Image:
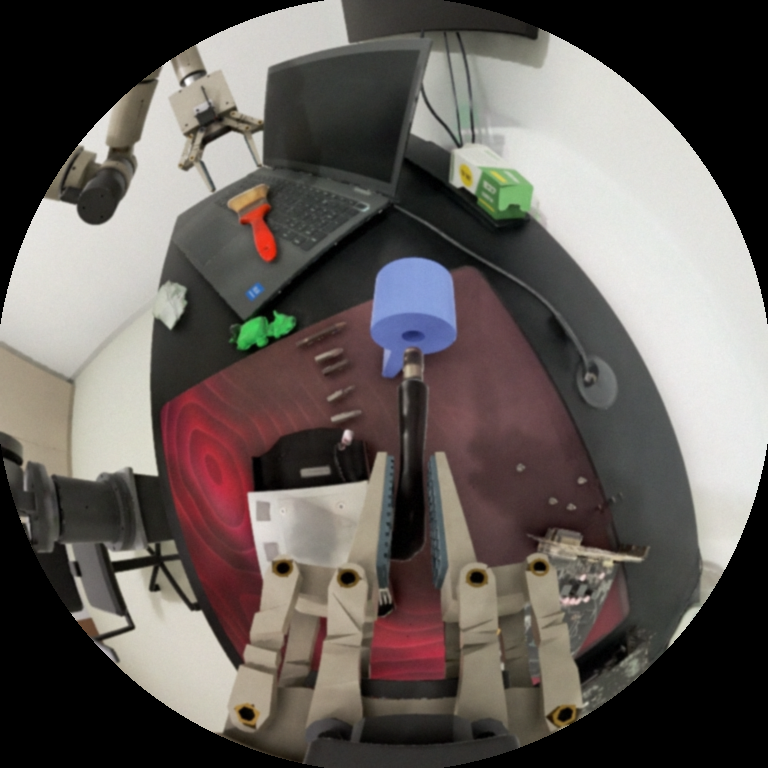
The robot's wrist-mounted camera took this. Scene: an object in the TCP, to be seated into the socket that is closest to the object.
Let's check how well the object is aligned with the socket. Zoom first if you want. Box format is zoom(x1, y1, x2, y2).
zoom(340, 310, 490, 460)
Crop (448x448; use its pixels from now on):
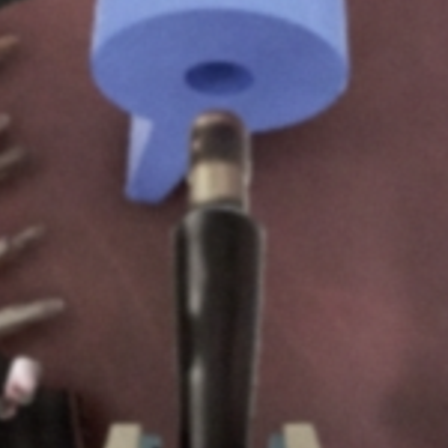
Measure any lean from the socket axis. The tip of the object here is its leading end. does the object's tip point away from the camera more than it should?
yes
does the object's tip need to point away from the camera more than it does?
no
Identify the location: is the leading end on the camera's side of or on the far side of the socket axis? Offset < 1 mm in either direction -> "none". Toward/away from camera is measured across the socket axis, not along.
camera's side
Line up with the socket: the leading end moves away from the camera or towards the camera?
away
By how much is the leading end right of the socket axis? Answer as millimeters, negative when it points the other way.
0.1
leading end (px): (218, 123)
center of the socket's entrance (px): (219, 79)
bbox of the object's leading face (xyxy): [191, 106, 246, 138]
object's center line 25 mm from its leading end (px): (216, 241)
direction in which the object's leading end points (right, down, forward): [0.07, -0.88, 0.47]
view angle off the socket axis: 60.9°
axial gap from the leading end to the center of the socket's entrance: 11.7 mm
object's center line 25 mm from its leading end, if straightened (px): (214, 250)
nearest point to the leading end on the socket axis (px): (217, 132)
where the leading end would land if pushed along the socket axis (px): (220, 69)
